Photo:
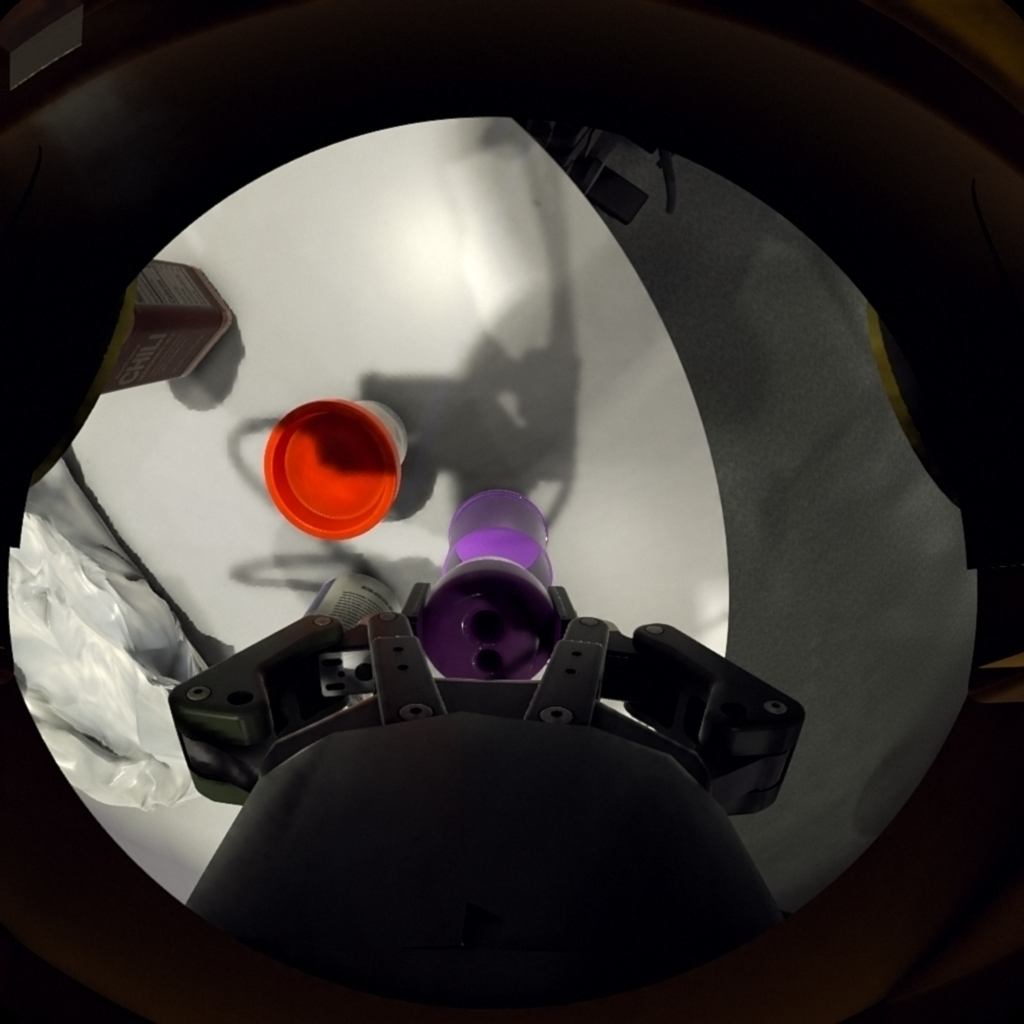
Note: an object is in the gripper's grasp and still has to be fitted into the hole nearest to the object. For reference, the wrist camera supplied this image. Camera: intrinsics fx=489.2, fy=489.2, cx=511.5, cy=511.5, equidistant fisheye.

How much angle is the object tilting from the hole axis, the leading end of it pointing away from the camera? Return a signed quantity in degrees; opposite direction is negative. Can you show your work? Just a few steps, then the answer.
Leading end at (489,606)
20 mm back along its center line: (488,630)
If it were straight, that would be at (488,636)
The difference has a component of 5.9 px towards the camera
At about 2.43 px/mm, that's 5.9 / 2.43 = 2.4 mm
Its back end leans asin(2.4 / 20) = 7° that way, so its leading end points away from the camera
=> 7
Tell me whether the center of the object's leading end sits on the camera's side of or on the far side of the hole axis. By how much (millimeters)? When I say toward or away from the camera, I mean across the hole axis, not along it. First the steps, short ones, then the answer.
Leading end at (489,606), hole at (497,578)
Gap along the axis ≈ 12.7 mm
Pushed straight in, it lands at (490,590)
Its miss has a component of 12.1 px away from the camera
Scale that way ≈ 2.22 px/mm
Offset = 12.1 / 2.22 = 5.5 mm
=> Far side, 5.5 mm
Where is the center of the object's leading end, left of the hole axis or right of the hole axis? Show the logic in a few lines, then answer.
Leading end at (489,606), hole at (497,578)
Gap along the axis ≈ 12.7 mm
Pushed straight in, it lands at (490,590)
Its miss has a component of 7.0 px left
Scale that way ≈ 2.54 px/mm
Offset = 7.0 / 2.54 = 2.8 mm
=> Left
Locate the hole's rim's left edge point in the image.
(445,576)
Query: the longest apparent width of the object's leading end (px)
106 px
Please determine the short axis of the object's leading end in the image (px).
96 px
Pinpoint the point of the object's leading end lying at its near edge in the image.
(490,556)
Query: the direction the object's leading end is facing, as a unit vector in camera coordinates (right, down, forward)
[-0.03, -0.22, 0.97]
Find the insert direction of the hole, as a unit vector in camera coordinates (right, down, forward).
[-0.02, -0.34, 0.94]
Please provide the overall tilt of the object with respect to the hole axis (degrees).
7 degrees
